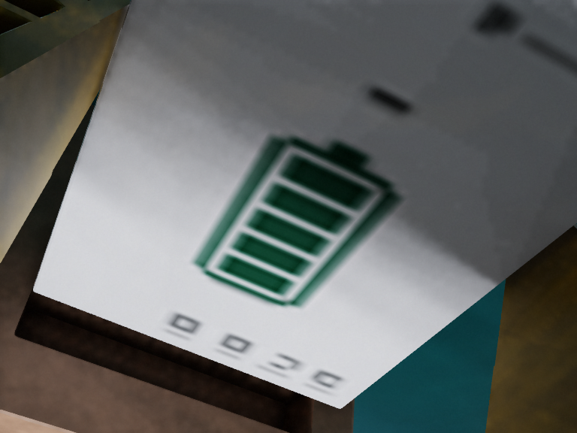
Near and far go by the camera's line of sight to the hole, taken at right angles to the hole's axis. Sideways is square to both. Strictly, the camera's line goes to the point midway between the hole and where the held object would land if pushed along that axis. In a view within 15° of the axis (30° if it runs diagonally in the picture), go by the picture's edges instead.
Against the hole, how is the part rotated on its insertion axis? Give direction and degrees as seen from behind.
Clockwise 4.8°
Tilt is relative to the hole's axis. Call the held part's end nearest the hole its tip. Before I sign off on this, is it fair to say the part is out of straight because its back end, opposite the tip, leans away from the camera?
No
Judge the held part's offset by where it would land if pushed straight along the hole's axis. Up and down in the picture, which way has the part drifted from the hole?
Up
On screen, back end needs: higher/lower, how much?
Lower, 8.9°
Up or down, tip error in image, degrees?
Down 8.9°
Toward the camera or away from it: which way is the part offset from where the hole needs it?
Away
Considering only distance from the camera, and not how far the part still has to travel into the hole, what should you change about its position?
Move it closer to the camera
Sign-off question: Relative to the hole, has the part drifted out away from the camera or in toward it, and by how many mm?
Out away from the camera, 3 mm
